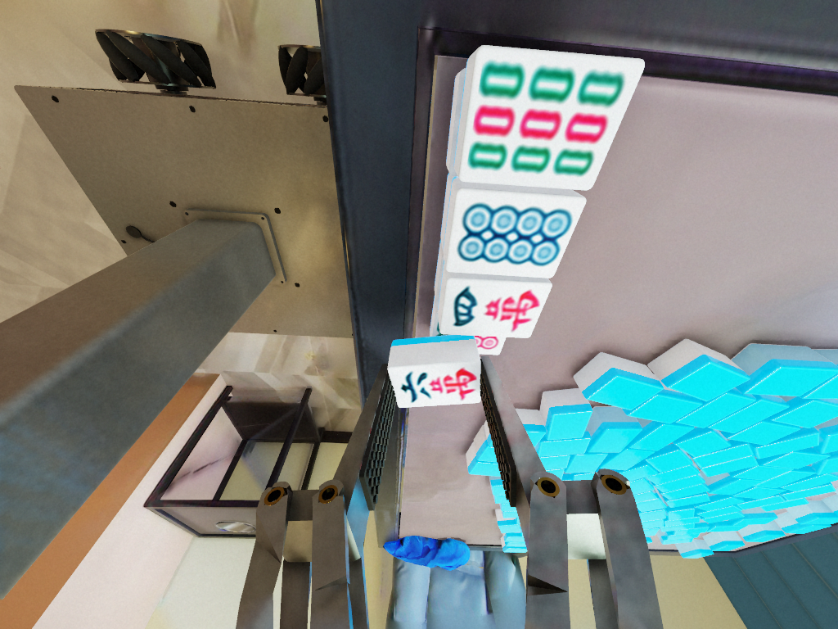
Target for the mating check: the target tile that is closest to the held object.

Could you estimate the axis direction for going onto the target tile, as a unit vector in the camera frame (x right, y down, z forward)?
[0.01, -0.62, 0.78]
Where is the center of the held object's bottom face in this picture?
(434, 356)
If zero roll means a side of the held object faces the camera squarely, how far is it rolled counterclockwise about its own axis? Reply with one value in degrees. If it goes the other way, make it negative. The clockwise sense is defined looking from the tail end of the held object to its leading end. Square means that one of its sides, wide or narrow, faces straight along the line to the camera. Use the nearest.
4
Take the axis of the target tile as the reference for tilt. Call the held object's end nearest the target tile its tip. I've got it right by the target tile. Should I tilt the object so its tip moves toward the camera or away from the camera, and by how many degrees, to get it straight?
Tip toward the camera, 4°
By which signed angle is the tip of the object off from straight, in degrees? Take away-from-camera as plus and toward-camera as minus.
+4°
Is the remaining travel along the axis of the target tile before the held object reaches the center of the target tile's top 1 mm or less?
no
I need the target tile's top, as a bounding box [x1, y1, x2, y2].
[429, 311, 515, 356]
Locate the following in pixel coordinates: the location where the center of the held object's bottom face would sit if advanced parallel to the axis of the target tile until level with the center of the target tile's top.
(434, 340)
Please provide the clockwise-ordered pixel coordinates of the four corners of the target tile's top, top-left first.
(435, 311), (515, 317), (499, 356), (429, 351)
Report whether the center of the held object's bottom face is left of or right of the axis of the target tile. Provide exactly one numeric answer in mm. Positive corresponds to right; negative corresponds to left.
-24.9
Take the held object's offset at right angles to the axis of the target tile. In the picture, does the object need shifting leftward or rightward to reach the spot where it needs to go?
It needs shifting rightward.
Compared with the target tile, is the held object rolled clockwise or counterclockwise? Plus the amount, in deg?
12 degrees counterclockwise
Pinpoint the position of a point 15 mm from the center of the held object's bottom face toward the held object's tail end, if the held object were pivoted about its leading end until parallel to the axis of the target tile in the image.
(435, 374)
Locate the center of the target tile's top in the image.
(469, 335)
